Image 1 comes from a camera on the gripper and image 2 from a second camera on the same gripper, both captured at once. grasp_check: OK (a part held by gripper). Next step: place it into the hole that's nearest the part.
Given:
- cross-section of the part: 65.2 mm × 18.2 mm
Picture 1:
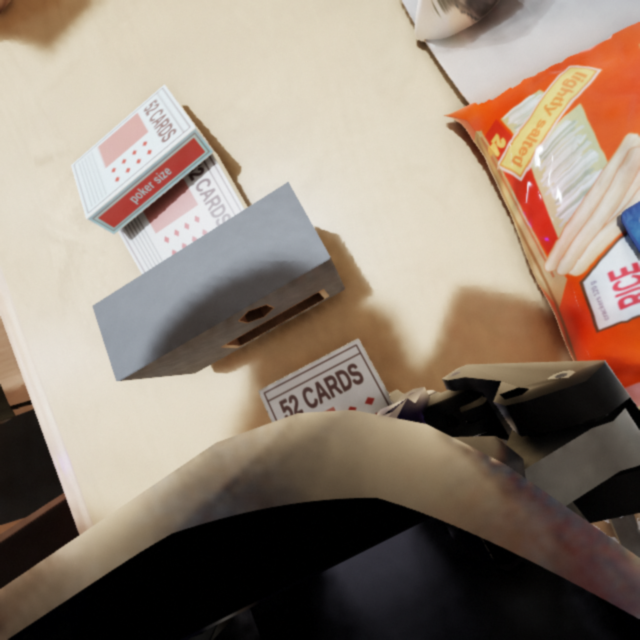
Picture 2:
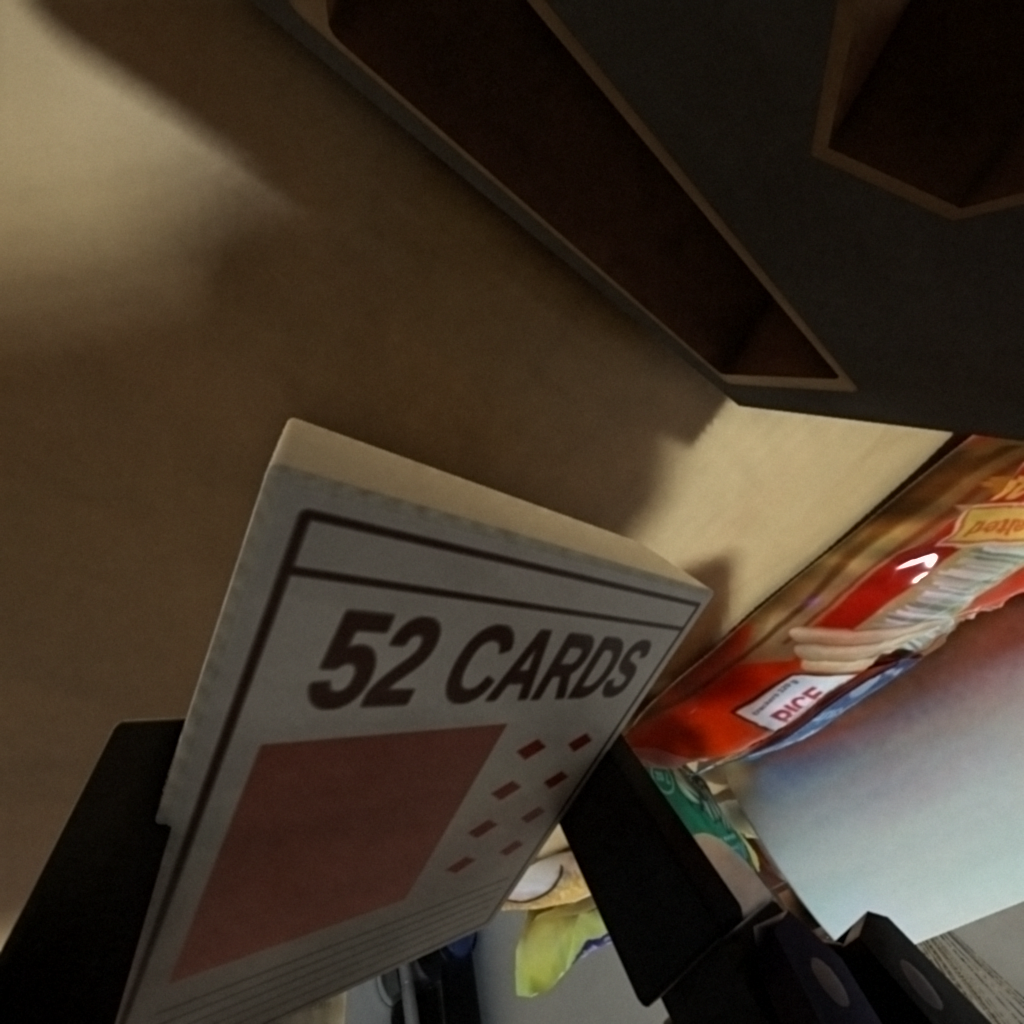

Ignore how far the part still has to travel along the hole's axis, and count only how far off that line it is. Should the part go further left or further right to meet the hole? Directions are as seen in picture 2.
left

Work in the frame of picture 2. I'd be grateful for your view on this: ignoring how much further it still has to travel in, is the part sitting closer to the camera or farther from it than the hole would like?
farther

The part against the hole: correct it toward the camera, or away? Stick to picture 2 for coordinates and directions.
toward the camera

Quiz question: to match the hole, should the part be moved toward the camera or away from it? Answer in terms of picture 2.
Toward it
